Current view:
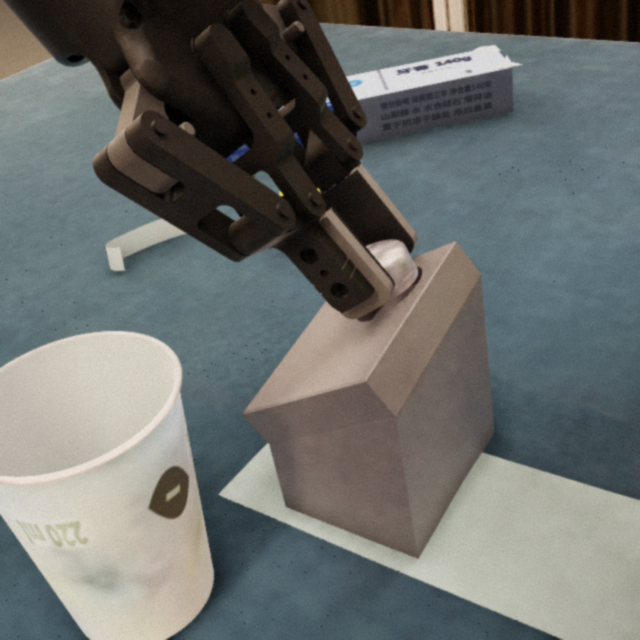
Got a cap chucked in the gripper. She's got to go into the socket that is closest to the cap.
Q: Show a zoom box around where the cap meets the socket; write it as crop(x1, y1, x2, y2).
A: crop(330, 220, 460, 350)
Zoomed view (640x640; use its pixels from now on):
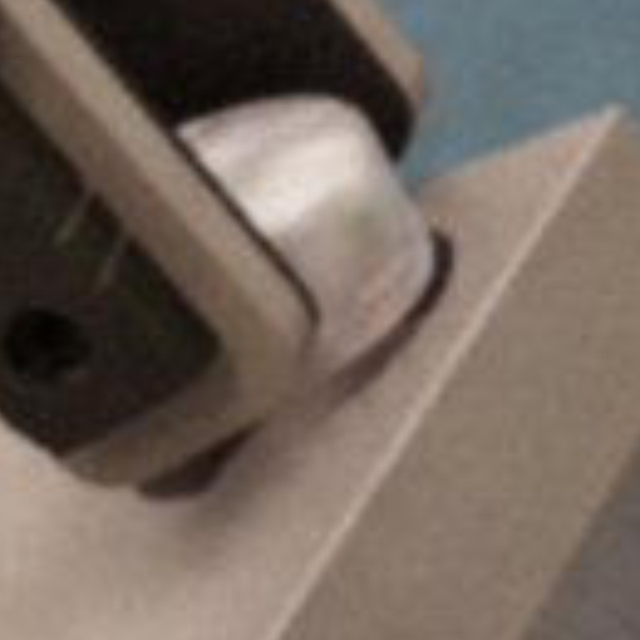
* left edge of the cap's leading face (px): (99,408)
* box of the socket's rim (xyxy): [130, 229, 454, 500]
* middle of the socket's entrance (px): (290,363)
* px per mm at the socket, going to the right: 13.3
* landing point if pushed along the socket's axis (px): (295,362)
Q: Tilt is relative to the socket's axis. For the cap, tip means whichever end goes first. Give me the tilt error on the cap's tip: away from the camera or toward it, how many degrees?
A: Away from the camera, 7.0°
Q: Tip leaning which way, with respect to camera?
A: Away from the camera.
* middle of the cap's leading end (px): (263,322)
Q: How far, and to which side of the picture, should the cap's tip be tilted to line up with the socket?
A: 12.2° to the right
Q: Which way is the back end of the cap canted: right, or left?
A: It's canted right.
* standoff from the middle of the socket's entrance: 4.0 mm
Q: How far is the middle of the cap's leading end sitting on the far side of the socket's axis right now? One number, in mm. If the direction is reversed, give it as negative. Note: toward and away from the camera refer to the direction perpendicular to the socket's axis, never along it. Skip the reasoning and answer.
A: -0.4
